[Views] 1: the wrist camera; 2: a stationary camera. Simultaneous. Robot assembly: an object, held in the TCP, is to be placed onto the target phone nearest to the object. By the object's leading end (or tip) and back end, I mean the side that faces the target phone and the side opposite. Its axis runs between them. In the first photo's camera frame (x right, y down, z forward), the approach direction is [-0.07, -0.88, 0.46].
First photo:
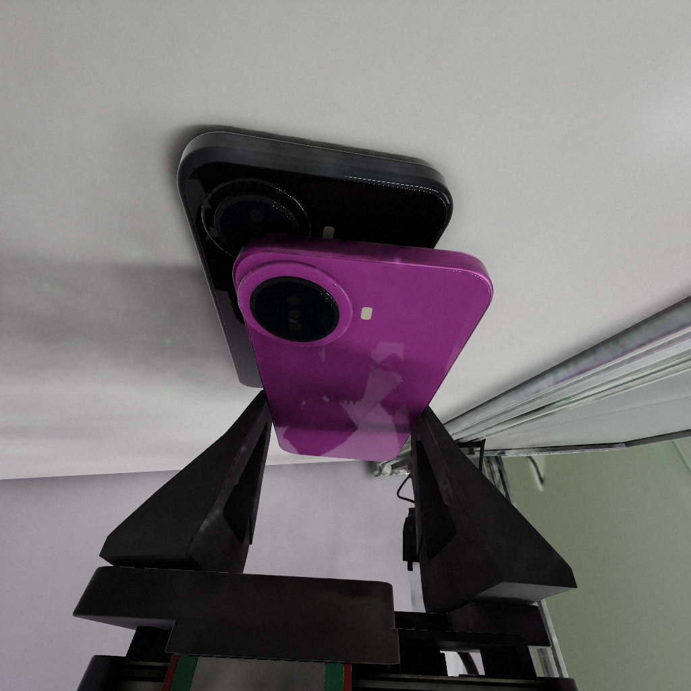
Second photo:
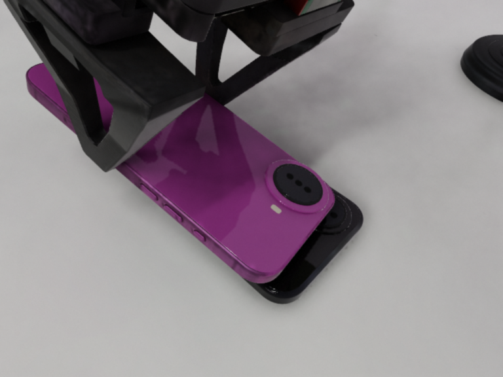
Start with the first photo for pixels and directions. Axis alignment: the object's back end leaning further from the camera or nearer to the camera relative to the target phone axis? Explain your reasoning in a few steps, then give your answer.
Leading end at (346, 387)
10 mm back along its center line: (345, 407)
If it were straight, that would be at (348, 408)
The difference has a component of 1.3 px nearer to the camera
At about 0.65 px/mm, that's 1.3 / 0.65 = 2.0 mm
Its back end leans asin(2.0 / 10) = 12° that way, so its leading end points further from the camera
Final answer: nearer
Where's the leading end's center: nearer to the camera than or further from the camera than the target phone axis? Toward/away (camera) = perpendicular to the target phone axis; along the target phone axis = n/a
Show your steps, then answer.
The first photo: leading end at (346, 387), target phone at (306, 332)
The second photo: leading end at (184, 146), target phone at (224, 171)
Let g be the gap along the axis, d the offset away from the first photo's camera, and s the offset to the right in the first photo
s ≈ 16.6 mm
In the first photo it looks 24.9 mm out along the axis: 0.86 g + 0.51 d - 0.04 s = 24.9
In the second photo it looks -20.0 mm across the axis (right is positive): -0.82 d - 0.57 s = -20.0
Solving: g = 22.1 mm, d = 12.9 mm
Final answer: further
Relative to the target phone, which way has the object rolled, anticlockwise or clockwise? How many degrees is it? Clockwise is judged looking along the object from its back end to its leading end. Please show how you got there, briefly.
Across its leading end, its midline runs from (268, 380) to (424, 394)
Matched to the target phone, that would run from (267, 374) to (421, 398)
So it's rolled about 7° anticlockwise
Final answer: anticlockwise, 7°
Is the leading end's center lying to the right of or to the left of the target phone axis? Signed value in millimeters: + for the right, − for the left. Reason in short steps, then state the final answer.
Leading end at (346, 387), target phone at (306, 332)
Gap along the axis ≈ 22.1 mm
Pushed straight on, it lands at (343, 344)
Its miss has a component of 35.8 px to the right
Scale that way ≈ 2.16 px/mm
Offset = 35.8 / 2.16 = 16.6 mm
Final answer: 16.6
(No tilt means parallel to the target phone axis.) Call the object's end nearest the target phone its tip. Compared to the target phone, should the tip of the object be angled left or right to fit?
Left.
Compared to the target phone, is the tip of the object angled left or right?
Right.
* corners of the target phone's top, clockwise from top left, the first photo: (159, 143), (473, 190), (351, 388), (240, 389)
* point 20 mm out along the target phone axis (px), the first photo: (307, 374)
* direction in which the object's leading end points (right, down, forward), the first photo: [0.06, -0.77, 0.63]
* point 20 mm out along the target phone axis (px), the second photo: (225, 143)
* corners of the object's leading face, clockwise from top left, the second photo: (15, 83), (134, 51), (335, 203), (261, 296)
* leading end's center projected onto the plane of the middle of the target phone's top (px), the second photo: (186, 177)
